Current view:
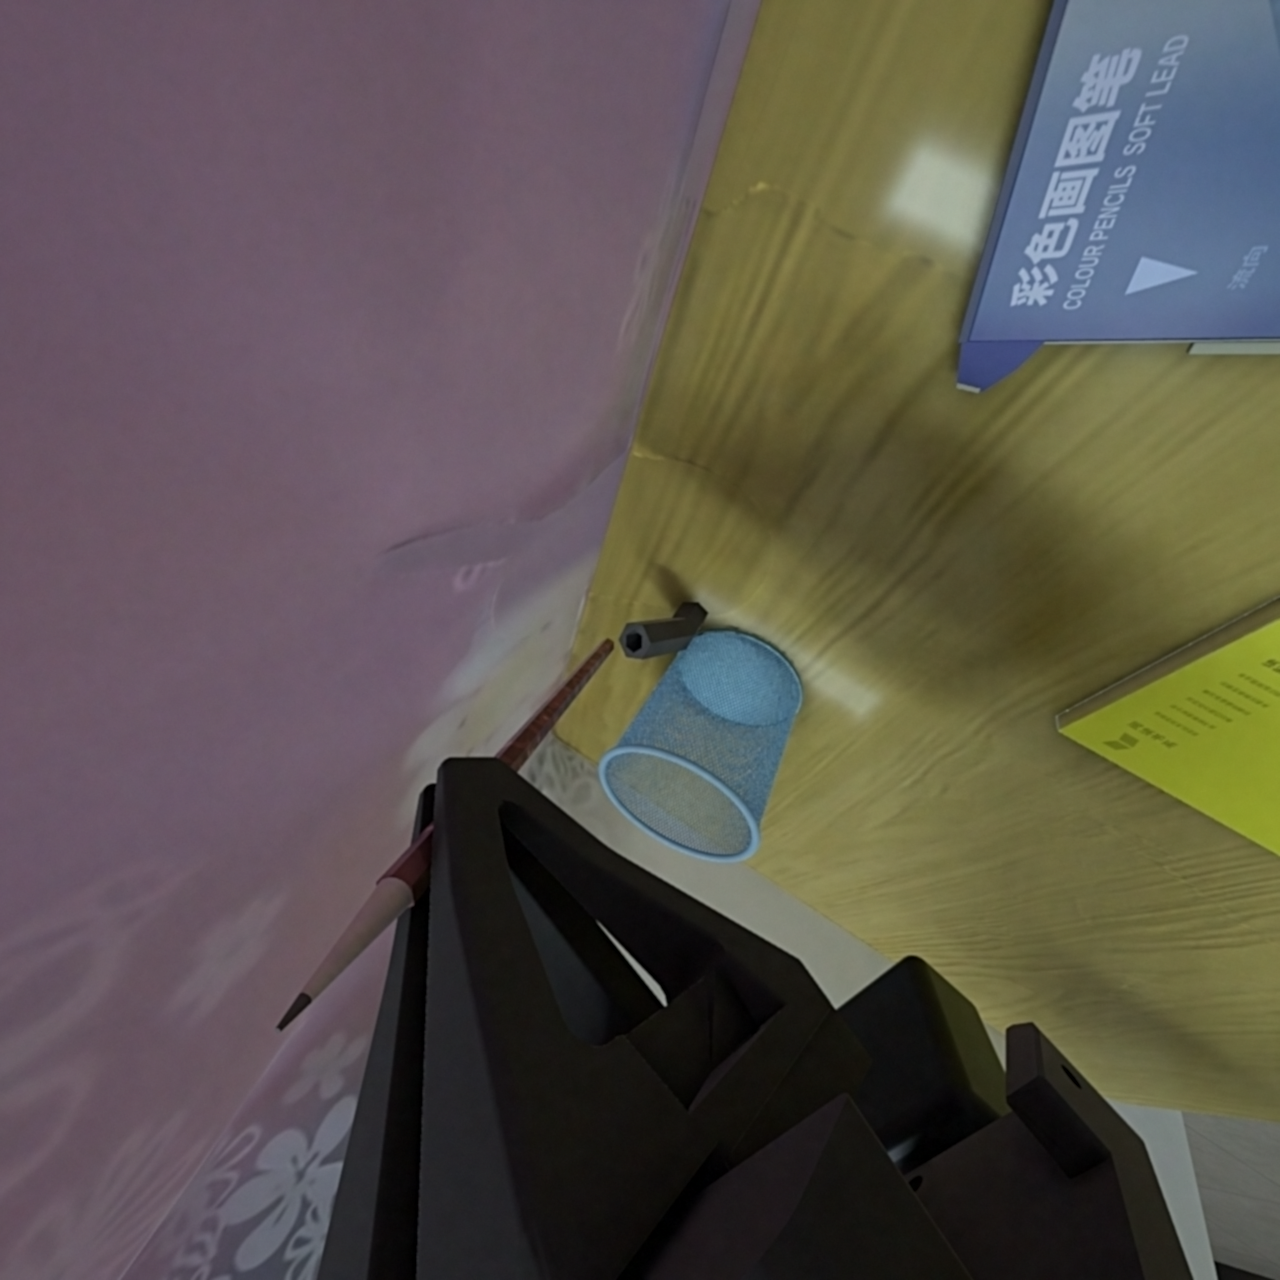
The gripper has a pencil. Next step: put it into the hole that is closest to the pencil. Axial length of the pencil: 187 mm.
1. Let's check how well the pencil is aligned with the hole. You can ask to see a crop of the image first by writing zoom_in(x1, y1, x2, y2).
zoom_in(540, 580, 670, 710)
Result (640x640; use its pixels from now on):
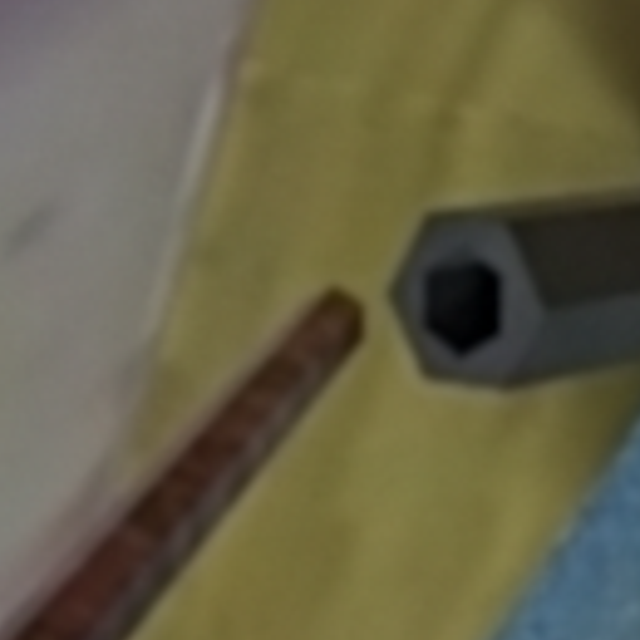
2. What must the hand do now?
Tilt the pencil's rear end 12° toward the top of the picture and 26° further from the camera, pivoting on its leading end. Shift the pencil 3 mm nearer to the camera. Then push it straight in.
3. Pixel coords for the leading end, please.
(334, 319)
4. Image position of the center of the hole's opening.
(462, 301)
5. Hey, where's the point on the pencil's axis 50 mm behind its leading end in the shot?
(201, 475)
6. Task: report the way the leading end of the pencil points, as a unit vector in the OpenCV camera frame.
[0.15, -0.24, 0.96]
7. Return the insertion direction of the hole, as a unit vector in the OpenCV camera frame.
[0.59, -0.10, 0.80]
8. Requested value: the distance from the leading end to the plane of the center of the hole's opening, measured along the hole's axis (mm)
17 mm
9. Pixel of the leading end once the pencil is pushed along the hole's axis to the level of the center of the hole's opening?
(441, 301)
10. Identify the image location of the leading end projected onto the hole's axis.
(355, 320)
